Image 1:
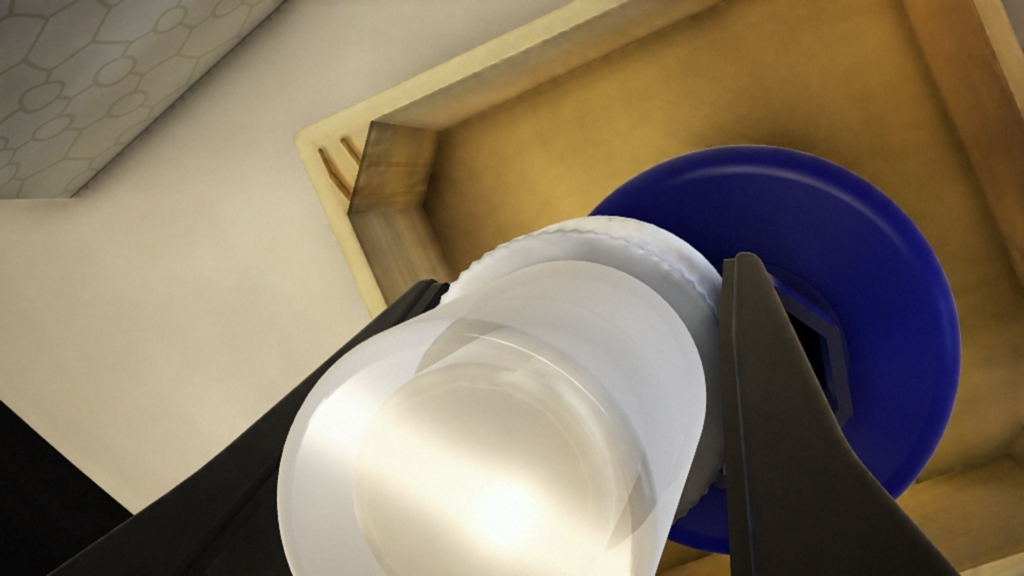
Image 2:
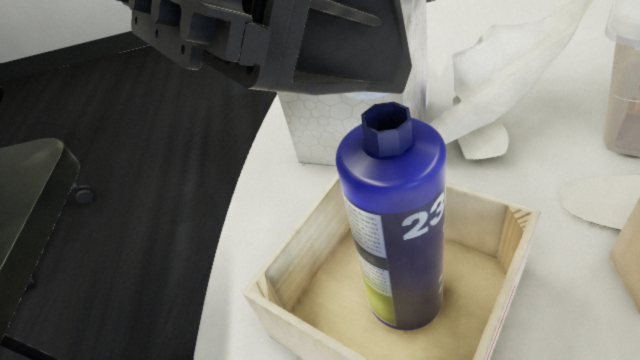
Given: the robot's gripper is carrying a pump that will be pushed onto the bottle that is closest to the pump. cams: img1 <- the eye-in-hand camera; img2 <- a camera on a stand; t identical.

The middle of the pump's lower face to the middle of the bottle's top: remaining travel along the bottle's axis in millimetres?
9.3 mm
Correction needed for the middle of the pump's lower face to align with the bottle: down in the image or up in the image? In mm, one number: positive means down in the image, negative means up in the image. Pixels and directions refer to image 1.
4.1
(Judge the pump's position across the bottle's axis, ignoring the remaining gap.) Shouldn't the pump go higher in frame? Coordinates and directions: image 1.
No
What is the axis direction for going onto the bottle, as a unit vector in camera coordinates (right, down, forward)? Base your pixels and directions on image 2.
[0.19, 0.69, 0.70]
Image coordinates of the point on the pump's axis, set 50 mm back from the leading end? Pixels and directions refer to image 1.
[457, 519]
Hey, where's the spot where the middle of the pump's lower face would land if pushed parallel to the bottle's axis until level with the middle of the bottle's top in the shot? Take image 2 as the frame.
[373, 99]
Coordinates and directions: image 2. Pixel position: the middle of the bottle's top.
[385, 116]
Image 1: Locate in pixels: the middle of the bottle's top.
[744, 387]
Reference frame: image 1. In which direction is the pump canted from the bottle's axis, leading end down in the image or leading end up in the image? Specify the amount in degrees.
Up, 1 degree
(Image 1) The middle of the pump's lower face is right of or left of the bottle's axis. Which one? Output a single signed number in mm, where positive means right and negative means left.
-13.7
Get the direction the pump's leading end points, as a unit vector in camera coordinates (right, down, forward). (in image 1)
[0.24, -0.11, 0.97]
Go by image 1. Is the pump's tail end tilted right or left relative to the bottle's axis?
Left
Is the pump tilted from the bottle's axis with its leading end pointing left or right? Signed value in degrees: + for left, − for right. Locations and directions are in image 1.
-3
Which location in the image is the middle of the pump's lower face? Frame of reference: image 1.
[603, 358]
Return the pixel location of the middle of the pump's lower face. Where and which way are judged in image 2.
[371, 81]
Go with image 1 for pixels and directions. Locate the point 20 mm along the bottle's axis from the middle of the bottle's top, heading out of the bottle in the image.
[748, 431]
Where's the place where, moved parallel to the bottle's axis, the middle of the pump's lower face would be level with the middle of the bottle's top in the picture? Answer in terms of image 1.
[612, 344]
